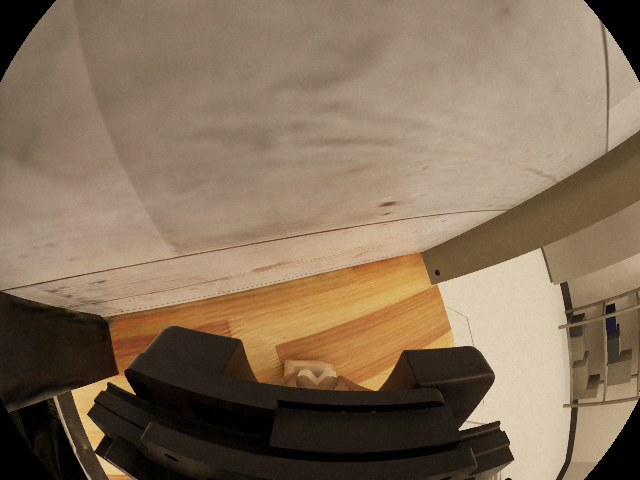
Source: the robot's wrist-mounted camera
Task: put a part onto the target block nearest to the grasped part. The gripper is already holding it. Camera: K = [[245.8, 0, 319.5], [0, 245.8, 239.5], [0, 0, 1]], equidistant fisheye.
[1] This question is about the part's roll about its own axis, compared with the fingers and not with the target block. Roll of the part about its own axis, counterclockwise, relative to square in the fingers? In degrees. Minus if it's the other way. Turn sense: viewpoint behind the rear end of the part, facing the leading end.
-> 3

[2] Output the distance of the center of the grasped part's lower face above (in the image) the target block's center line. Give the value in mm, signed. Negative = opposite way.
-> 0

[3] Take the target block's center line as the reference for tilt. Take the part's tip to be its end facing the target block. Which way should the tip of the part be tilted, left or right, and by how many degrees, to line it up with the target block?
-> Left, 22 degrees

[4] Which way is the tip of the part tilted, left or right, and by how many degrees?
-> Right, 22 degrees

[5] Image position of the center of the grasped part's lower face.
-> [317, 386]

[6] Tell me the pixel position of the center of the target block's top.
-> [313, 385]

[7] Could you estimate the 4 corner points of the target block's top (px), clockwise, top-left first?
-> [294, 365], [333, 364], [332, 402], [293, 405]

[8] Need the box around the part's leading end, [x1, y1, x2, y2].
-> [298, 368, 336, 403]

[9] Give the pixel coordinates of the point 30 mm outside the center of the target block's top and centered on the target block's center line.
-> [330, 394]

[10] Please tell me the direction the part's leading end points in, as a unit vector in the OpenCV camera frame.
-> [0.01, 0.37, 0.93]

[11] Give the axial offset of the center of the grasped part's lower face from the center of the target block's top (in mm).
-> 7

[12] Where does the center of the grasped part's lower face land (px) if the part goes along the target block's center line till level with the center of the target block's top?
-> [313, 384]

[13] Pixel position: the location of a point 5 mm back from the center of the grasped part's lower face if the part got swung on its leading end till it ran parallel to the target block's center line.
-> [319, 388]
